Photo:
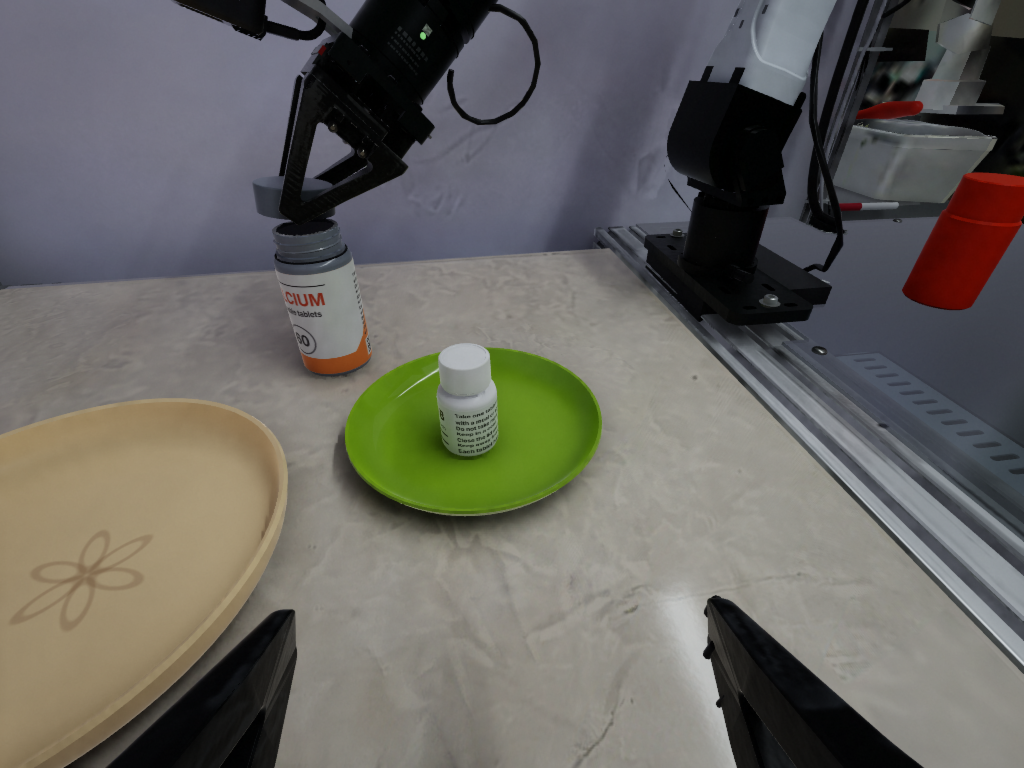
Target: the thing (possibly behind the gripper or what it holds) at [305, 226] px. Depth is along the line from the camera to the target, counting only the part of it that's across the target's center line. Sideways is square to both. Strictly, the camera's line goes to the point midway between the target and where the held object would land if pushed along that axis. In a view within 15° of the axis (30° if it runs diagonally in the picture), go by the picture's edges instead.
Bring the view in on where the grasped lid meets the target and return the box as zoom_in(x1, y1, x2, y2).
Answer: zoom_in(210, 140, 370, 300)
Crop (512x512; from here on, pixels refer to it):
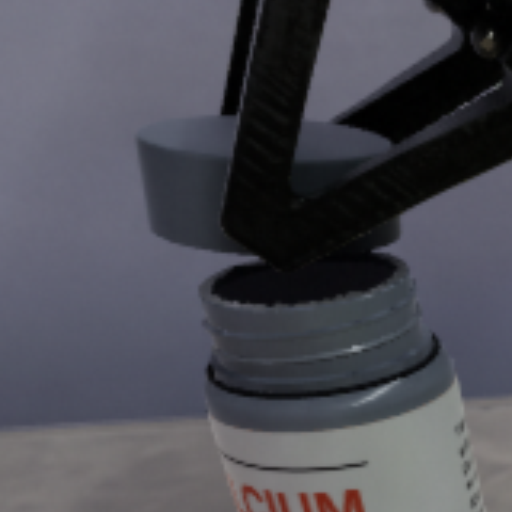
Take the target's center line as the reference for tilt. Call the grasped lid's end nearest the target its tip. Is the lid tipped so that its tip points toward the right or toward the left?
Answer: Its tip points toward the left.
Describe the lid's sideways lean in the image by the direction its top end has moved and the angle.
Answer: Right, 8°
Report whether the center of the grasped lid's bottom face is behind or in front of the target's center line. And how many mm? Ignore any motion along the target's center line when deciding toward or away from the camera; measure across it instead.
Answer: Unclear from this view: somewhere between 17 mm behind and 27 mm behind. A closer look or another angle would help.
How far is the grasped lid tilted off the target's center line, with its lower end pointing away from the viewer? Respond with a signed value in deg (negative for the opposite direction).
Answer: -1
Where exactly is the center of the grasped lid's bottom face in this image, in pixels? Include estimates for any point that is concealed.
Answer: (278, 228)
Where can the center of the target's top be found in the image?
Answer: (305, 276)
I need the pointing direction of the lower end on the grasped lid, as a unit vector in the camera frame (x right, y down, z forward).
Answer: [-0.11, 0.85, 0.52]
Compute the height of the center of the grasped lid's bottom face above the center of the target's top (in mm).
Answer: 5 mm
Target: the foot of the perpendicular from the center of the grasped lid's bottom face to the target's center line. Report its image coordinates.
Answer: (298, 249)
